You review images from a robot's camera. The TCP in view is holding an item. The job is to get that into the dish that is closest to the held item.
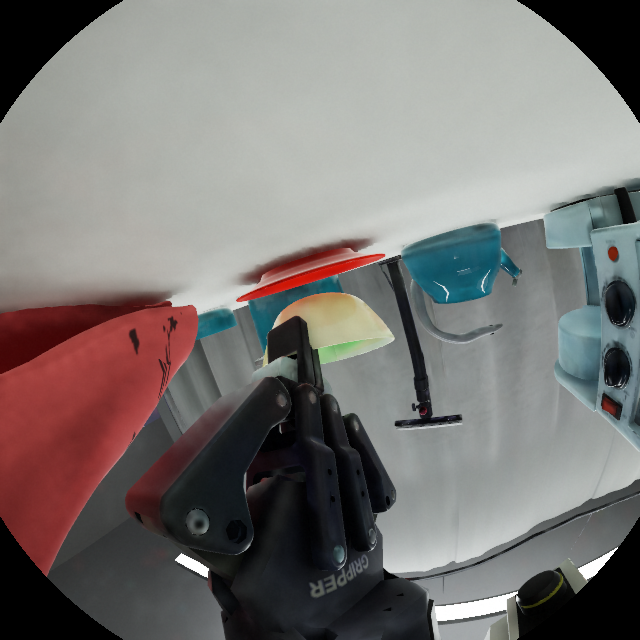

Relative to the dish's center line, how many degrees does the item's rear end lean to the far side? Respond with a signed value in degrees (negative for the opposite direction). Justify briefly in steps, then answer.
If it were straight, the item would be seen about 92° from end-on
It's seen about 71° from end-on
Its rear end leans 92 - 71 = 21° to the near side, so its leading end points to the far side
So: -21
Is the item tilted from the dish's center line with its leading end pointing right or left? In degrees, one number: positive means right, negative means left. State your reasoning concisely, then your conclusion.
Leading end at [317, 302]
30 mm back along its center line: [327, 347]
If it were straight, that would be at [330, 345]
The difference has a component of 4.1 px left
At about 1.57 px/mm, that's 4.1 / 1.57 = 2.6 mm
Its rear end leans asin(2.6 / 30) = 5° that way, so its leading end points right
So: 5
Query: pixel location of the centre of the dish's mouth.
[309, 278]
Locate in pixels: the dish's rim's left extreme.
[246, 299]
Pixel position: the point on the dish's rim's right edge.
[372, 259]
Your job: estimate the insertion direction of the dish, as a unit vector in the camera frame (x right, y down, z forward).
[-0.30, -0.95, -0.11]
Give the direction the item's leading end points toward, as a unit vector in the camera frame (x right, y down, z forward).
[-0.21, -0.94, 0.26]
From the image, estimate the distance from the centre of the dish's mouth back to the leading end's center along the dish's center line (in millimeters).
15.8 mm
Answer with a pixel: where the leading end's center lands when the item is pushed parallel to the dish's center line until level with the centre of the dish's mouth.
[309, 278]
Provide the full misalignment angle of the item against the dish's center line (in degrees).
22°
